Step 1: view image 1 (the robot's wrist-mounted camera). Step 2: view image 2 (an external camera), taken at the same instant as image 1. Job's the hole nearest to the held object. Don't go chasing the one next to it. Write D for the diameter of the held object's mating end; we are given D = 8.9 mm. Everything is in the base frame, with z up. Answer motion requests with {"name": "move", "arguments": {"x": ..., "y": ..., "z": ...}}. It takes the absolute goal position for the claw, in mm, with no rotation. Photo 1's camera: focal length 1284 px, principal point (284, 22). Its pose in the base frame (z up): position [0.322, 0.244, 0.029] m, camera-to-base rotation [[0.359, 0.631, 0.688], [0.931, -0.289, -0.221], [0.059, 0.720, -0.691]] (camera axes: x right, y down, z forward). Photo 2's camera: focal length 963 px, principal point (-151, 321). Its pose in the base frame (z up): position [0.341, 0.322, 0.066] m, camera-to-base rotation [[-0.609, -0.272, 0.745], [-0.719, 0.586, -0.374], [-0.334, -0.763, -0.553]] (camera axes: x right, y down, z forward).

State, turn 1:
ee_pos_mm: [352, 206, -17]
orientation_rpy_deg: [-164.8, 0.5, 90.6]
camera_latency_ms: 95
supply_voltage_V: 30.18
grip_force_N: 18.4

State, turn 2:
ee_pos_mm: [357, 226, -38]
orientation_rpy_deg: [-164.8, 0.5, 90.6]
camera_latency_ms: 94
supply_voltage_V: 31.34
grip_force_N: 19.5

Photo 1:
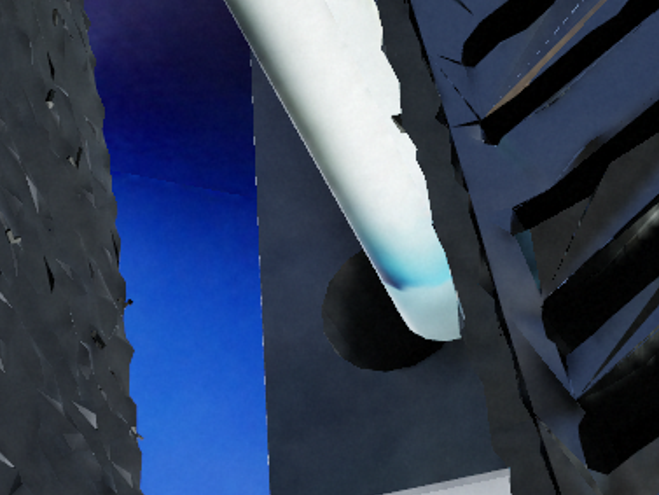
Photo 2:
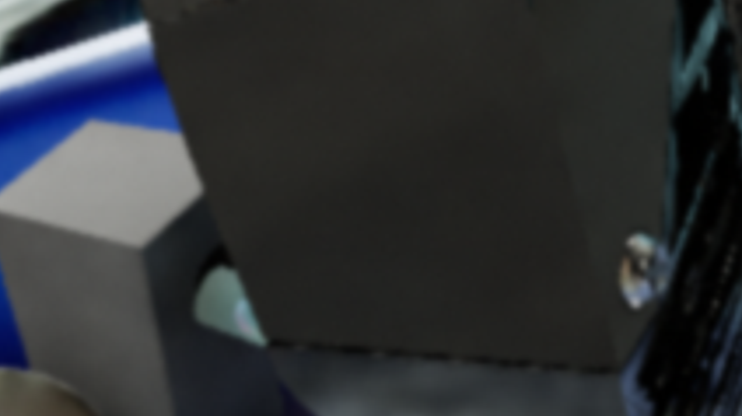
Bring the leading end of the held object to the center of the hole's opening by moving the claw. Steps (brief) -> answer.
Now at [357, 226, -38]
Move by [3, -6, -2]
x: 357 + 3 = 360
y: 226 - 6 = 220
z: -38 - 2 = -40
Final answer: {"name": "move", "arguments": {"x": 360, "y": 220, "z": -40}}

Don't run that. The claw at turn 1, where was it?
[352, 206, -17]
